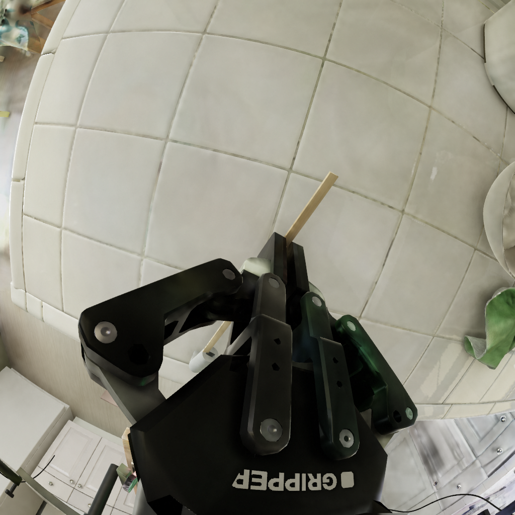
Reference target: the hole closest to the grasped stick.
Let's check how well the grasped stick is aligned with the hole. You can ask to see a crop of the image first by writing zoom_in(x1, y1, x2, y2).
zoom_in(150, 310, 250, 410)
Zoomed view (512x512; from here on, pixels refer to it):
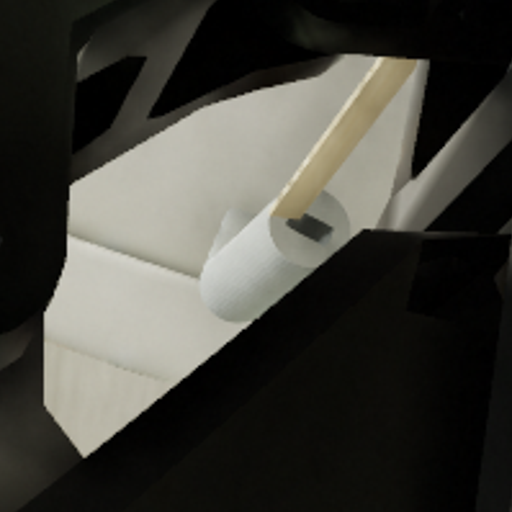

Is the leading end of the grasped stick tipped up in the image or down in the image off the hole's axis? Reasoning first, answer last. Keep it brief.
Leading end at (284, 214)
30 mm back along its center line: (351, 124)
If it were straight, that would be at (343, 161)
The difference has a component of 39.5 px up in the image
At about 6.23 px/mm, that's 39.5 / 6.23 = 6.3 mm
Its rear end leans asin(6.3 / 30) = 12° that way, so its leading end points down in the image
Final answer: Down

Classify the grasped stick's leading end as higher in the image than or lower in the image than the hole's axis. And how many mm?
0.2 mm higher

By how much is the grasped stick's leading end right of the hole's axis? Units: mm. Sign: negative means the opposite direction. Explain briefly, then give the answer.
Leading end at (284, 214), hole at (310, 226)
Gap along the axis ≈ 3.8 mm
Pushed straight in, it lands at (278, 220)
Its miss has a component of 32.5 px left
Scale that way ≈ 5.74 px/mm
Offset = 32.5 / 5.74 = 5.7 mm
Final answer: -5.7

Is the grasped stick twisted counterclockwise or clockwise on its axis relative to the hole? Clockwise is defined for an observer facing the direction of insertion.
Counterclockwise

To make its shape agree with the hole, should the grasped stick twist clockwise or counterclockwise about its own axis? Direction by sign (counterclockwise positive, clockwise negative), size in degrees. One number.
-25

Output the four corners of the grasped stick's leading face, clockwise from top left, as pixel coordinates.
(268, 208), (299, 212), (300, 219), (269, 216)

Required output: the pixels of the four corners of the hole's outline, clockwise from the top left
(294, 206), (334, 228), (326, 247), (285, 225)

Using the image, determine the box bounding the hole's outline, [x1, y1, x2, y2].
[285, 206, 334, 247]

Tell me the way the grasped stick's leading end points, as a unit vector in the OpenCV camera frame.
[-0.47, 0.70, 0.53]
